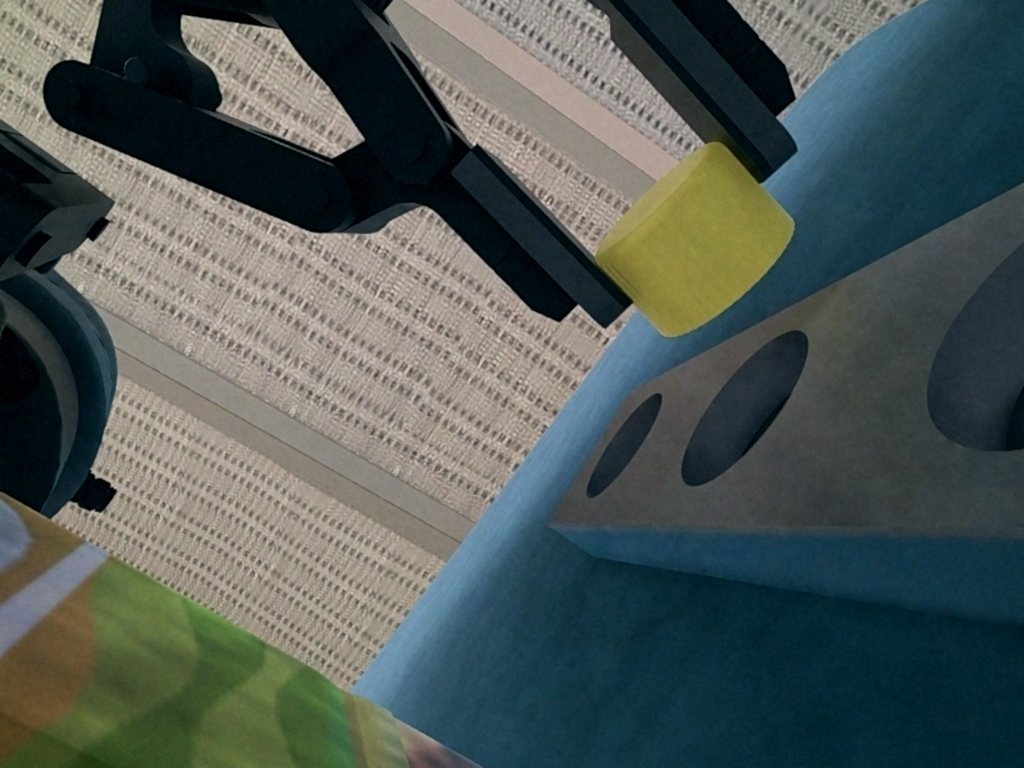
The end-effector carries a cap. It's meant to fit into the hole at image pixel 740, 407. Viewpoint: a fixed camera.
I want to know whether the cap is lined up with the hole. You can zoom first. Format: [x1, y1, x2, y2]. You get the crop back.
[540, 90, 1020, 570]
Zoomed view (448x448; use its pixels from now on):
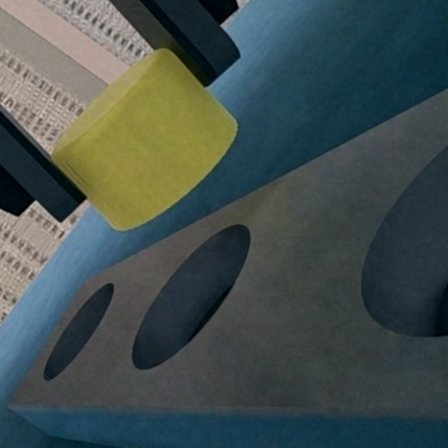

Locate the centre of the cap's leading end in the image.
[172, 176]

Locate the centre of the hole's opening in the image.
[186, 296]

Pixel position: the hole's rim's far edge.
[170, 277]

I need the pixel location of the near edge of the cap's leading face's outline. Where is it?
[195, 187]

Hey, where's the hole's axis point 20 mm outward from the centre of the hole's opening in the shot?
[95, 232]

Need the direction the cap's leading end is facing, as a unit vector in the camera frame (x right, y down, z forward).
[0.71, 0.68, 0.17]

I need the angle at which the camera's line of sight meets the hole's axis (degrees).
72

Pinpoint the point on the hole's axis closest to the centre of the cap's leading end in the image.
[131, 257]

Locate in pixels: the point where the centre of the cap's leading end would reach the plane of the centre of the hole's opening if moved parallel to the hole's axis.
[222, 211]

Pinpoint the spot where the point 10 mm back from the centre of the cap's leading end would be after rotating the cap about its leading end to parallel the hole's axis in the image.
[130, 146]

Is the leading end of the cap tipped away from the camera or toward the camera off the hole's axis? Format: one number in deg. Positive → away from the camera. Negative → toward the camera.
6

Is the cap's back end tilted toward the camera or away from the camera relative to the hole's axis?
toward

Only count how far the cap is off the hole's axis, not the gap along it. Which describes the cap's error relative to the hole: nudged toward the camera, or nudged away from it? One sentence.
It's nudged away from the camera.

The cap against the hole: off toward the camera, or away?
away
